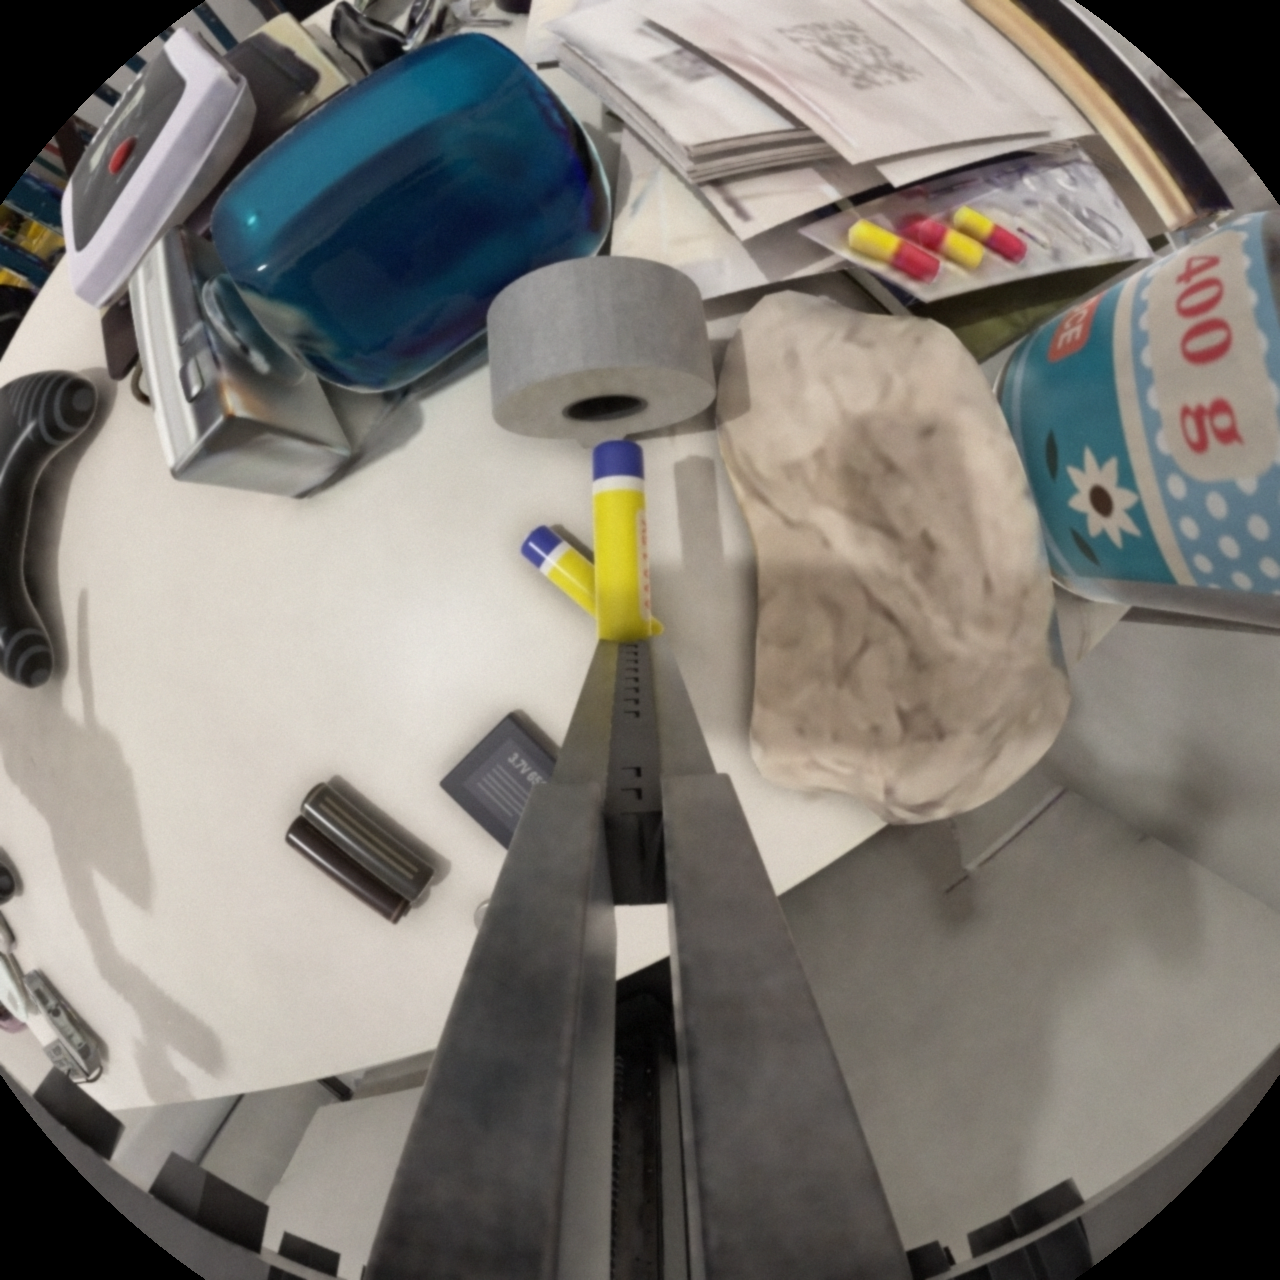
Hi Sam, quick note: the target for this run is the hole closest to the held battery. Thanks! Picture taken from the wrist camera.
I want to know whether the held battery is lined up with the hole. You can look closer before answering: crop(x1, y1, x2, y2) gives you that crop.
crop(420, 310, 720, 610)
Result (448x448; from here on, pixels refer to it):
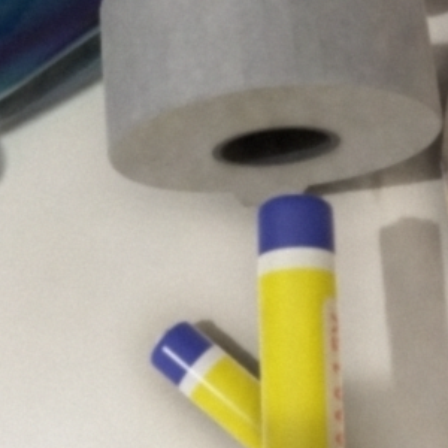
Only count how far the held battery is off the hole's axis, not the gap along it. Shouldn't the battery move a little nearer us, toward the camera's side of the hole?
No
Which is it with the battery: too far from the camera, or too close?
Too close to the camera, 5.3 mm.
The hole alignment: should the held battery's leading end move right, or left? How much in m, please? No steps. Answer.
0.0018 m left
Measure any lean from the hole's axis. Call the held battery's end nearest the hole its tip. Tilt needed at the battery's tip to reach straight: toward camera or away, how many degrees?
Toward, 7°
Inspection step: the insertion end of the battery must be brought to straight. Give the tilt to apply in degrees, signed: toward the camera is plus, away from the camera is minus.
7°
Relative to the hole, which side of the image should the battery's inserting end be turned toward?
Left
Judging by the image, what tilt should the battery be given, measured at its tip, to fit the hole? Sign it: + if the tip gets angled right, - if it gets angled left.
-4°
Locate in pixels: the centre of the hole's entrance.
(276, 147)
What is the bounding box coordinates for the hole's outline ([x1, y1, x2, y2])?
[220, 128, 332, 164]
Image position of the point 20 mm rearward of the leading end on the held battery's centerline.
(299, 341)
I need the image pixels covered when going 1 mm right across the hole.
7.1
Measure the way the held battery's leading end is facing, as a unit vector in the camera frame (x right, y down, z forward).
[-0.04, -1.00, -0.01]
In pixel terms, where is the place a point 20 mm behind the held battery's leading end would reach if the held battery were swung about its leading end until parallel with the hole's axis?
(311, 342)
